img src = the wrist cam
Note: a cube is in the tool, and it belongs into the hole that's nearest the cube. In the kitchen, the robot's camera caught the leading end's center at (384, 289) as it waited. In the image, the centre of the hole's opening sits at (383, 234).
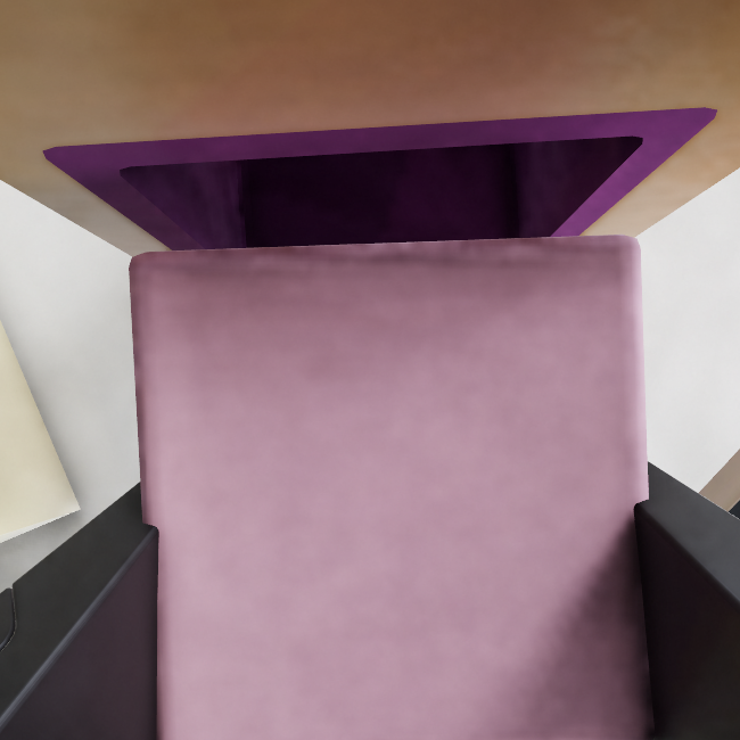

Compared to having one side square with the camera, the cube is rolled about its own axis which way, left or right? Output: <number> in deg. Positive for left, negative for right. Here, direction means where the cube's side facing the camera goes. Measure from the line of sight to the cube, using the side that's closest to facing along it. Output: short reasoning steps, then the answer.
Across its leading end, its midline runs from (206, 296) to (559, 283)
Square to the camera, that would run from (207, 297) to (560, 282)
So it's rolled about 1° right
Final answer: -1
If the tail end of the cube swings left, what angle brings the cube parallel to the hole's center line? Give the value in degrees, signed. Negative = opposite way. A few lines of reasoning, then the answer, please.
Leading end at (384, 289)
50 mm back along its center line: (396, 578)
If it were straight, that would be at (403, 578)
The difference has a component of 6.8 px left
At about 5.75 px/mm, that's 6.8 / 5.75 = 1.2 mm
Its tail end leans asin(1.2 / 50) = 1° that way, so its leading end points right
Final answer: -1
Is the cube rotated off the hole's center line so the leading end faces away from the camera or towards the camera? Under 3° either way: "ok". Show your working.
If it were straight, the cube would be seen about 78° from end-on
It's seen about 79° from end-on
Its tail end leans 79 - 78 = 1° away from the camera, so its leading end points towards the camera
Final answer: ok
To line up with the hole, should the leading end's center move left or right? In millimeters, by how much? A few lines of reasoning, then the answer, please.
Leading end at (384, 289), hole at (383, 234)
Gap along the axis ≈ 9.7 mm
Pushed straight in, it lands at (380, 233)
Its miss has a component of 2.9 px left
Scale that way ≈ 5.8 px/mm
Offset = 2.9 / 5.8 = 0.5 mm
Final answer: Right, 0.5 mm
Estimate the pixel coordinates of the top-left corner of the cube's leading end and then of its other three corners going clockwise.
(123, 247), (644, 228), (515, 311), (248, 321)
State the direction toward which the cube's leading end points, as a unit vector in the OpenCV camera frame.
[-0.04, -1.00, -0.03]
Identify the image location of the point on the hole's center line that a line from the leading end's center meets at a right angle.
(387, 290)
